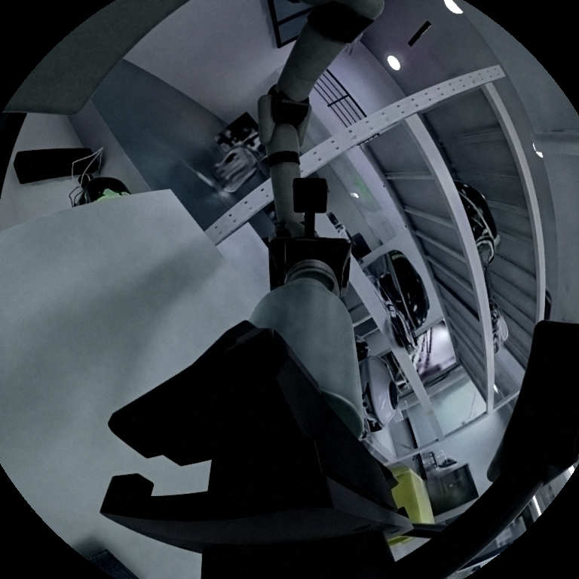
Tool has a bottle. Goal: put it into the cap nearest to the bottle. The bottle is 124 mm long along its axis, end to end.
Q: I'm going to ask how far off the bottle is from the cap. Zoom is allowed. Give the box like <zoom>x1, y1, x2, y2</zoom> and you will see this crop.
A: <zoom>220, 210, 370, 360</zoom>
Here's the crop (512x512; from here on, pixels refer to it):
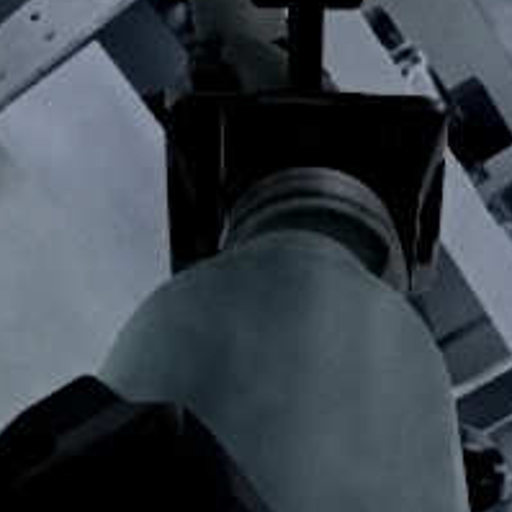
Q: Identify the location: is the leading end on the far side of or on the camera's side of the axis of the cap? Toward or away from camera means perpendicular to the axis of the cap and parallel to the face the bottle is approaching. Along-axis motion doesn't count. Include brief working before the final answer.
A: Leading end at [294, 306], cap at [310, 291]
Gap along the axis ≈ 5.1 mm
Pushed straight in, it lands at [294, 297]
Its miss has a component of 6.0 px away from the camera
Scale that way ≈ 3.48 px/mm
Offset = 6.0 / 3.48 = 1.7 mm
=> Far side
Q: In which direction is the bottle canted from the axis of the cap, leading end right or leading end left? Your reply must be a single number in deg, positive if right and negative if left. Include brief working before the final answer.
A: Leading end at [294, 306]
50 mm back along its center line: [274, 424]
If it were straight, that would be at [291, 417]
The difference has a component of 16.9 px left
At about 5.01 px/mm, that's 16.9 / 5.01 = 3.4 mm
Its rear end leans asin(3.4 / 50) = 4° that way, so its leading end points right
=> 4
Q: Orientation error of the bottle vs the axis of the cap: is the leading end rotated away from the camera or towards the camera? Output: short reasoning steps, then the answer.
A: If it were straight, the bottle would be seen about 26° from end-on
It's seen about 29° from end-on
Its rear end leans 29 - 26 = 3° away from the camera, so its leading end points towards the camera
=> Towards
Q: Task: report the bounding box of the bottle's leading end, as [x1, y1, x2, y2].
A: [213, 230, 376, 375]
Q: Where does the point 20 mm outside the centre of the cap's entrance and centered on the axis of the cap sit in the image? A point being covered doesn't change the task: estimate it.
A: [311, 327]
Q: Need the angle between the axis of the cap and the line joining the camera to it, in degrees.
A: 25
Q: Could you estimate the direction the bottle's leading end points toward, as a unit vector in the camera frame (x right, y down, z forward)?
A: [0.14, -0.44, 0.89]
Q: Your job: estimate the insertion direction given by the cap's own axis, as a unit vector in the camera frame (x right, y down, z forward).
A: [0.07, -0.40, 0.91]
